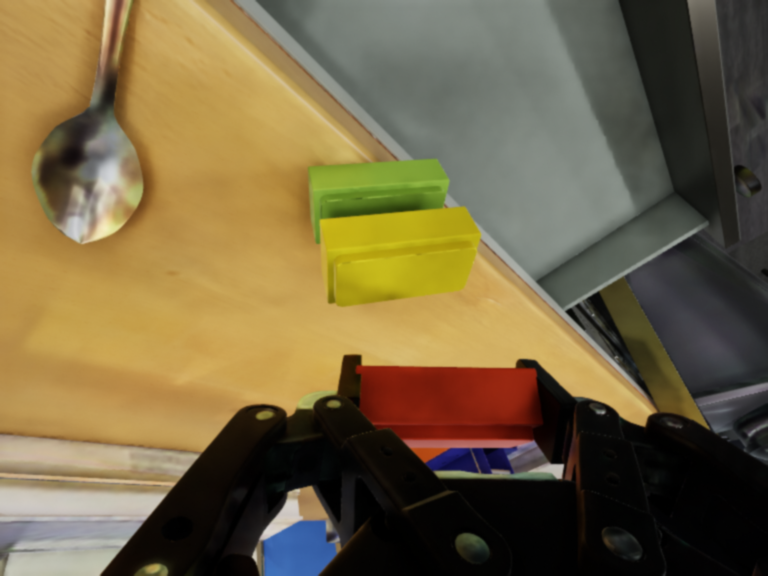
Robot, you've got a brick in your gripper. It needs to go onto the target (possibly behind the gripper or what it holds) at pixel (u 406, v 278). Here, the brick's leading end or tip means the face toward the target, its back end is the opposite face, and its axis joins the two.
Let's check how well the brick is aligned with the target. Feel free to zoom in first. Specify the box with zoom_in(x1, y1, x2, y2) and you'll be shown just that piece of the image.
zoom_in(280, 190, 570, 480)
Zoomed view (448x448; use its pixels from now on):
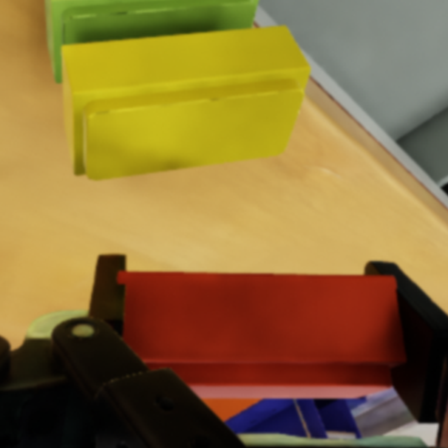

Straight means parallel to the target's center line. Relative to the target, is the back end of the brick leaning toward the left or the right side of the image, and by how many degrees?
Toward the left side, 17 degrees

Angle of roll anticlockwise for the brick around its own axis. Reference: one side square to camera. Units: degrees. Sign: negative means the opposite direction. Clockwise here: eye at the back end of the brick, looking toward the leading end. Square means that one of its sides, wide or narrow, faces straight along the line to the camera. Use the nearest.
-12

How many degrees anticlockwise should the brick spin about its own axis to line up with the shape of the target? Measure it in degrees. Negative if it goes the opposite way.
-2

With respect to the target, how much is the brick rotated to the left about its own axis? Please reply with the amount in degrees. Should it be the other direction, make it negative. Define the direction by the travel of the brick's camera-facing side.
2

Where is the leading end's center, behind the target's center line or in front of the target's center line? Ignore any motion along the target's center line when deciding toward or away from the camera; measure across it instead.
Behind

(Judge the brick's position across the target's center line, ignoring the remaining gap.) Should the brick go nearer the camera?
Yes

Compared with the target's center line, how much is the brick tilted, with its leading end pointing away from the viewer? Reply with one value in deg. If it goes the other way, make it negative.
-10

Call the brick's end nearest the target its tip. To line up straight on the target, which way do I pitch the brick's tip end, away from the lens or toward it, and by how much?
Away from the lens, 10°
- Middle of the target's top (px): [195, 136]
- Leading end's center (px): [245, 290]
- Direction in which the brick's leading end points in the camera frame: [0.00, -0.89, 0.45]

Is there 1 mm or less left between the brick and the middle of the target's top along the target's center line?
No
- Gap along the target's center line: 38.9 mm
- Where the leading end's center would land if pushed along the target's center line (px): [201, 171]
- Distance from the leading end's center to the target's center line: 15.7 mm
